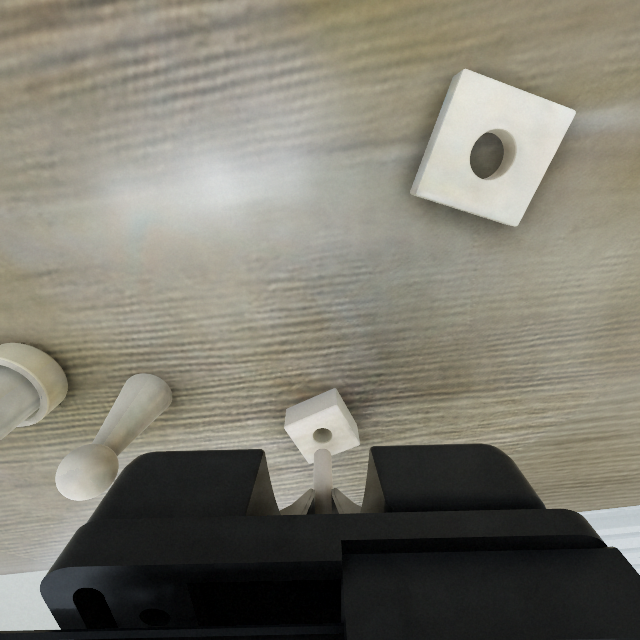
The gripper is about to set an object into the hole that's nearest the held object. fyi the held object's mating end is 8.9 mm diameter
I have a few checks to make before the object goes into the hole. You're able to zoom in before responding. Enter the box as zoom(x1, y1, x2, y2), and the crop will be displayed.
zoom(280, 390, 420, 530)
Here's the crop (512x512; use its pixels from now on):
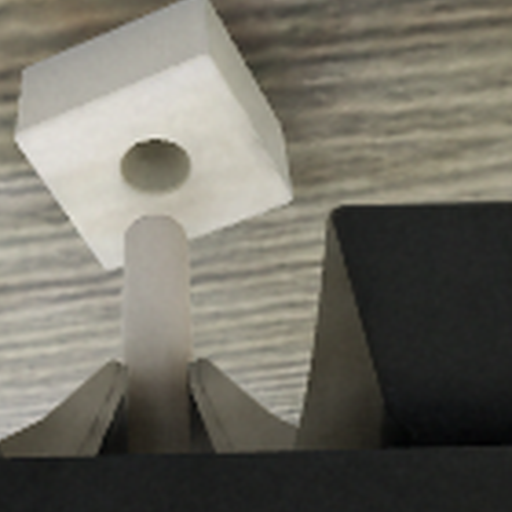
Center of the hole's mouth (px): (155, 169)
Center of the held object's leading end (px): (155, 236)
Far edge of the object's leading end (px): (156, 260)
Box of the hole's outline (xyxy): [120, 142, 190, 195]
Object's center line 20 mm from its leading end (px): (156, 362)
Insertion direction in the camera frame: [-0.02, -0.40, 0.92]
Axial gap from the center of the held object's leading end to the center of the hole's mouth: 5 mm
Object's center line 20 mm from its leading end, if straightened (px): (159, 361)
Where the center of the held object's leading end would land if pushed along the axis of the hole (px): (154, 210)
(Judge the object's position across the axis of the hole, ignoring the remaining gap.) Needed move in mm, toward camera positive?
8 mm
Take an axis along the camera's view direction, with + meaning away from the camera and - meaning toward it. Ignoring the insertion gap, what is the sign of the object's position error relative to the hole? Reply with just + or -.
+
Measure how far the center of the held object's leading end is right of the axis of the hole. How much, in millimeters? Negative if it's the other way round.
0
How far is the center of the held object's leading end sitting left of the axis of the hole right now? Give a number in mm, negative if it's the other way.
0
